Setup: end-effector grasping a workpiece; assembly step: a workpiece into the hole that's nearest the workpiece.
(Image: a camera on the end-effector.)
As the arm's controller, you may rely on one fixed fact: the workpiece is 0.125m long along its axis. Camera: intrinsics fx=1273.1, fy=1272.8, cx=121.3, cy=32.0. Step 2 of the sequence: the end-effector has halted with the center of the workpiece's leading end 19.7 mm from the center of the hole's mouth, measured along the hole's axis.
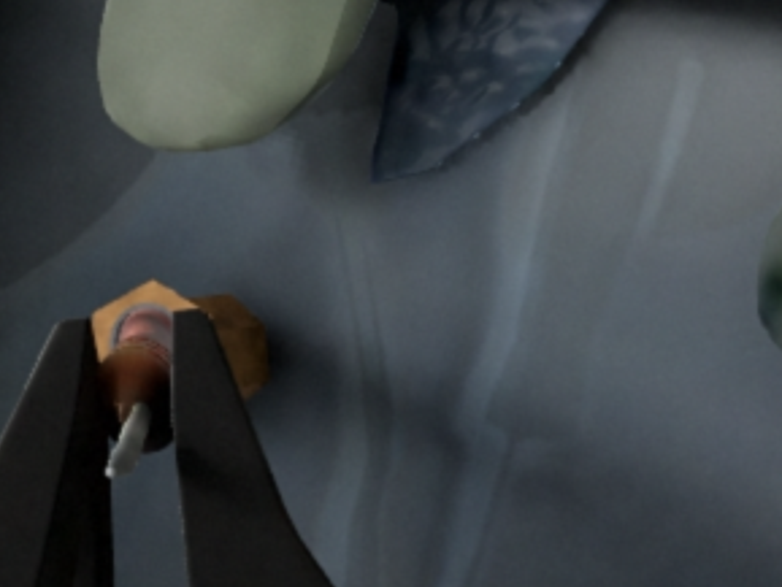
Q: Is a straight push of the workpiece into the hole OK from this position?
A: No. Tilt the workpiece's tail end 7.8° toward the top of the picture, pivoting on its leading end. Then slide it straight in.
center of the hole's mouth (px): (152, 349)
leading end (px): (152, 342)
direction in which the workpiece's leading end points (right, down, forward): [0.04, 0.18, 0.98]
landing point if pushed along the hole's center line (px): (152, 350)
